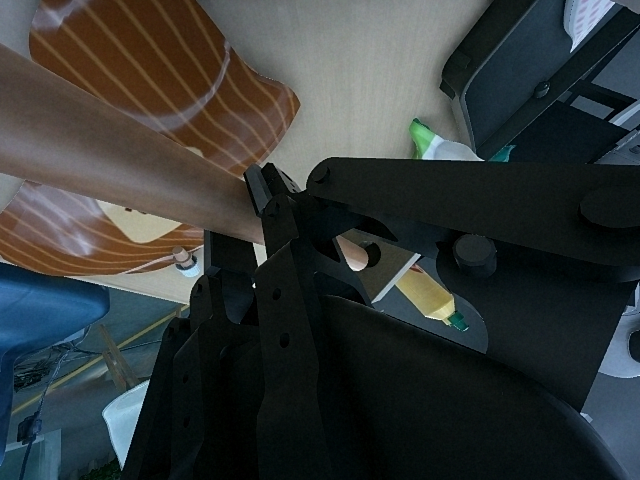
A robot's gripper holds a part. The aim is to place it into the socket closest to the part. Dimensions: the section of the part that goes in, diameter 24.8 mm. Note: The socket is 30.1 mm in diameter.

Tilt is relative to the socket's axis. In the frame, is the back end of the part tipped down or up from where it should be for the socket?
up
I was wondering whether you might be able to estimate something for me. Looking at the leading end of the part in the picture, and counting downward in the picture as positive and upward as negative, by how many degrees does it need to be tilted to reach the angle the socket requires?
-5°
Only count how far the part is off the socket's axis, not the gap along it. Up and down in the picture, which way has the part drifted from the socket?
Down
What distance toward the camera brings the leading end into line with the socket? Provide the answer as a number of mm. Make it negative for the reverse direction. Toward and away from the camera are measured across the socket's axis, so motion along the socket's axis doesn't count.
1.7
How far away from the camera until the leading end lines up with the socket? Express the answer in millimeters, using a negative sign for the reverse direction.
-1.7
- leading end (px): (357, 259)
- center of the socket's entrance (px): (367, 254)
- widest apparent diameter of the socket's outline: 27 px
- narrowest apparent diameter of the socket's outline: 26 px
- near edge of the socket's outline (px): (380, 256)
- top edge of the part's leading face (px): (359, 247)
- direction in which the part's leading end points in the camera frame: [0.51, 0.23, 0.83]
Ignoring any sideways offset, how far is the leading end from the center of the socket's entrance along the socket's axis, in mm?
Unclear at this size: about 9 to 34 mm. A closer look would help.
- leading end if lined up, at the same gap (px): (359, 252)
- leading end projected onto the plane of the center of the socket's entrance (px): (364, 260)
